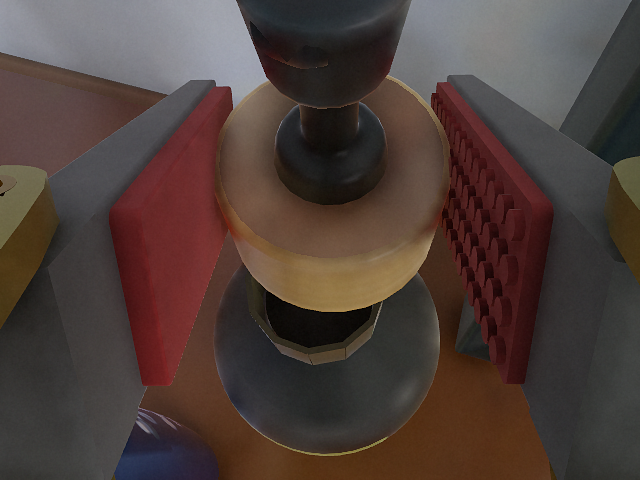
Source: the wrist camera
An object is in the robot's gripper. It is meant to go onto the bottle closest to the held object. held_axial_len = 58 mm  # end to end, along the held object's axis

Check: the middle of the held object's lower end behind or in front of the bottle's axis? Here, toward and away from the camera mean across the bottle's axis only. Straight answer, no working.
Behind

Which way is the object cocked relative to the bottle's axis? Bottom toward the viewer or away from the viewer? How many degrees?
Toward, 5°

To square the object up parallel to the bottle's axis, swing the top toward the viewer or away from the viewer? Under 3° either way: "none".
Toward

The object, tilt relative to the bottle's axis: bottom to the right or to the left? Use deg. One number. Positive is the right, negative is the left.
-1
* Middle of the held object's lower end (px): (333, 218)
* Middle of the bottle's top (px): (314, 283)
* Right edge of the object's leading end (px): (431, 206)
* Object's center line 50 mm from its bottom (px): (325, 15)
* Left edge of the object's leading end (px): (234, 231)
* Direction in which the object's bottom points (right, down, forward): [0.04, 0.41, 0.91]
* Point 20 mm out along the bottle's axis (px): (308, 256)
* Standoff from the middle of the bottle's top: 24.5 mm
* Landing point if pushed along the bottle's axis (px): (335, 257)
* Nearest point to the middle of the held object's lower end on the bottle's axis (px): (307, 249)
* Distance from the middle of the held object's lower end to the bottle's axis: 7.7 mm
